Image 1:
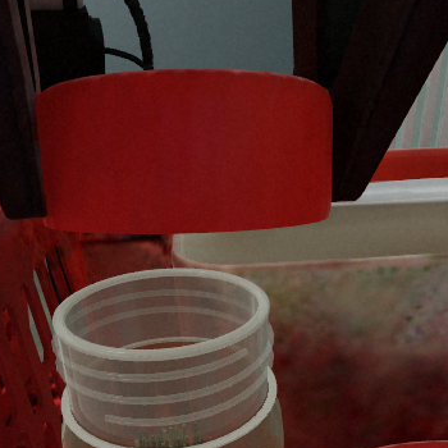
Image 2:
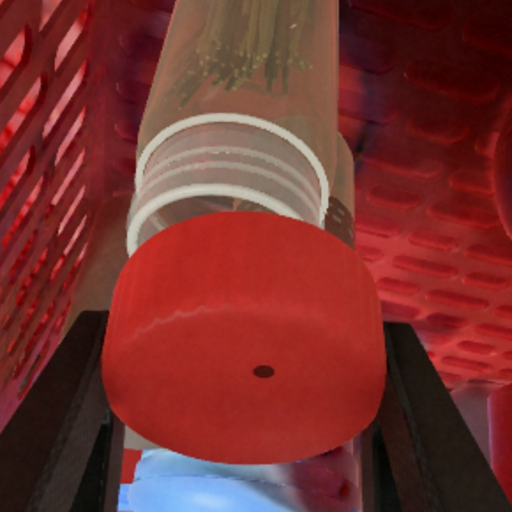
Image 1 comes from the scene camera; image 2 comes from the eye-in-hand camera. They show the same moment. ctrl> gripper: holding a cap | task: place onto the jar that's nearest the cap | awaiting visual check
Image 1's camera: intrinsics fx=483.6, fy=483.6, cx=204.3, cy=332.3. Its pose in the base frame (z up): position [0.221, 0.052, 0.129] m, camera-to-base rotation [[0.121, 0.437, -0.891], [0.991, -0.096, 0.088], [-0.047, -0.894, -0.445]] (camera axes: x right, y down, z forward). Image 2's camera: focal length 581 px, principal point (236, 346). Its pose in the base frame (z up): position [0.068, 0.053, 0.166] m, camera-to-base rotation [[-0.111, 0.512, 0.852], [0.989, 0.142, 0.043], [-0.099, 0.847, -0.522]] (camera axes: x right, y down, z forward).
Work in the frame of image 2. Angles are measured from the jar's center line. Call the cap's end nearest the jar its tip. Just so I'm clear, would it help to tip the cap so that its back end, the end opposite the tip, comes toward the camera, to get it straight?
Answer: No
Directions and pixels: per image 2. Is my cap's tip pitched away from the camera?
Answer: Yes.
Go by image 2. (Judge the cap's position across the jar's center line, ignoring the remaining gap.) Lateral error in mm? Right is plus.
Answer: 5.2 mm
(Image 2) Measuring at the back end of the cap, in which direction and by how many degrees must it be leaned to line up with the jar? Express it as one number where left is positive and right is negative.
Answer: +2°
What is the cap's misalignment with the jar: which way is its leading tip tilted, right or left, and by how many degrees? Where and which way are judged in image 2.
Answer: Left, 2 degrees
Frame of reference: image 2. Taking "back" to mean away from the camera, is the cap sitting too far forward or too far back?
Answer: too far forward
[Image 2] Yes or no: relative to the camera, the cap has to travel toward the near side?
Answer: No
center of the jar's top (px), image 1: (161, 301)
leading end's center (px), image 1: (187, 216)
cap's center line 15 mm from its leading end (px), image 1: (183, 110)
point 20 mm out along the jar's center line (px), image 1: (149, 172)
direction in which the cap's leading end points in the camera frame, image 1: [0.02, 0.95, 0.32]
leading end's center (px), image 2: (245, 316)
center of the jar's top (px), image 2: (222, 261)
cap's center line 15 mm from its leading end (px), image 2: (242, 391)
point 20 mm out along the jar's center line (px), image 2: (208, 357)
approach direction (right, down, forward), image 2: [0.10, -0.85, 0.52]
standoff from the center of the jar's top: 12.7 mm
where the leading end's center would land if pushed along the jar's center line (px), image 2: (252, 256)
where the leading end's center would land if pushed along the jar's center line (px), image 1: (192, 293)
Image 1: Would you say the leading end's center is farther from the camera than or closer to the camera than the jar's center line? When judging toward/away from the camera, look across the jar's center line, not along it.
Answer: farther
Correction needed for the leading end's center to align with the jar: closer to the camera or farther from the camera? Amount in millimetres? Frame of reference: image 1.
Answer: closer, 2.7 mm
